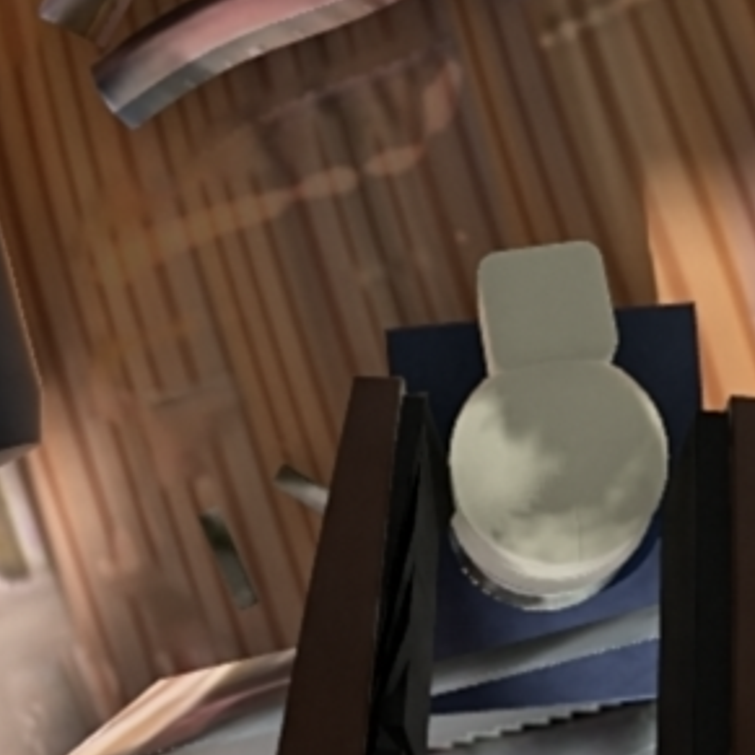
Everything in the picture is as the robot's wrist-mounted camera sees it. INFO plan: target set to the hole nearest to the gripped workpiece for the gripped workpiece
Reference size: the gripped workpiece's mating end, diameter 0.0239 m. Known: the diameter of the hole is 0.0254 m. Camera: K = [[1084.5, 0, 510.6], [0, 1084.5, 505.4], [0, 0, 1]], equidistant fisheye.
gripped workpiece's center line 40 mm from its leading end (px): (562, 448)
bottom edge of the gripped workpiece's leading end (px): (542, 610)
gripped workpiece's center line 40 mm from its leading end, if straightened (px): (549, 580)
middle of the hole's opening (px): (570, 503)
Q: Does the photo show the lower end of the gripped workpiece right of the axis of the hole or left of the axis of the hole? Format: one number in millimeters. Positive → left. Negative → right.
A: 4.0
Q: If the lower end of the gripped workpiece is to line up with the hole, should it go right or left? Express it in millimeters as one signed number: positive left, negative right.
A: -4.0
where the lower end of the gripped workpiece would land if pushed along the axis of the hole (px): (540, 511)
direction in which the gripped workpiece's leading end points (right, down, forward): [-0.02, 0.17, 0.99]
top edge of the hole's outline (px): (571, 406)
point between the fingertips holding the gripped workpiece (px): (560, 454)
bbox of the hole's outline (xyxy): [474, 406, 666, 596]
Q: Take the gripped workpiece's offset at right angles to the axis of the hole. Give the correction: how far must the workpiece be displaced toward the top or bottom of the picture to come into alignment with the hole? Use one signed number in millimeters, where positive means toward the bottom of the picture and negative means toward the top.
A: -1.1 mm
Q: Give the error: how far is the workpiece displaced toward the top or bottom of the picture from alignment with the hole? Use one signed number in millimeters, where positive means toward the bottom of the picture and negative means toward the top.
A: +1.1 mm
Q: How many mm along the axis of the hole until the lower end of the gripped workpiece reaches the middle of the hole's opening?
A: Unclear when looking along the axis: roughly 0 to 14 mm. A side view would help.
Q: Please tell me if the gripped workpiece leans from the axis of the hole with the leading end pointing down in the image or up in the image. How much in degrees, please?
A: down, 17°
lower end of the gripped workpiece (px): (541, 516)
